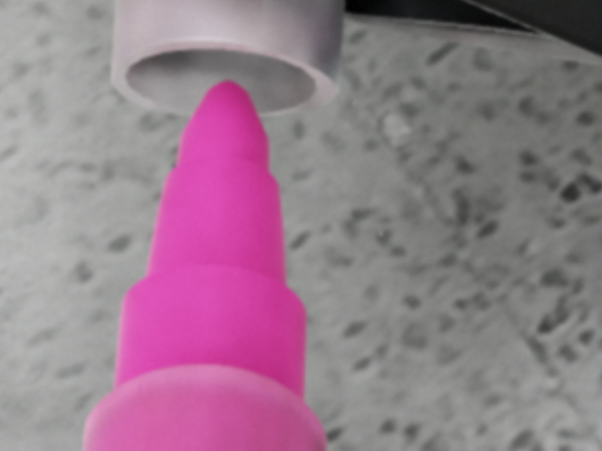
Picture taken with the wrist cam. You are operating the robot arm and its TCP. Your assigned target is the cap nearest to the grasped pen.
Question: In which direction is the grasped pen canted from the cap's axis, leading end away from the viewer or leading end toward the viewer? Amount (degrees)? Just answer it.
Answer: 17 deg away
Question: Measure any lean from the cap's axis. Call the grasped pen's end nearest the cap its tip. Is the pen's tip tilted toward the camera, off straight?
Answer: No.
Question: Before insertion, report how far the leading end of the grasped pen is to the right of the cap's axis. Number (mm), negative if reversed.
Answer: 0.5
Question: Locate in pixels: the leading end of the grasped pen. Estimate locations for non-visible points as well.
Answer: (228,85)
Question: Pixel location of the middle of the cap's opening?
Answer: (220,82)
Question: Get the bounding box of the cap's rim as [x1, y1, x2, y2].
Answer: [126, 48, 315, 114]
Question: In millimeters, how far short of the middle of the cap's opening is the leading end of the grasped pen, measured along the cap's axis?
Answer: 0.5 mm
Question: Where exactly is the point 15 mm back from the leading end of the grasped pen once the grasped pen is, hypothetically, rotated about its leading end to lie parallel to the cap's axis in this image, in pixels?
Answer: (214,313)
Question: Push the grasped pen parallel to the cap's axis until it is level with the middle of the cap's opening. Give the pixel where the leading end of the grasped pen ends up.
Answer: (228,78)
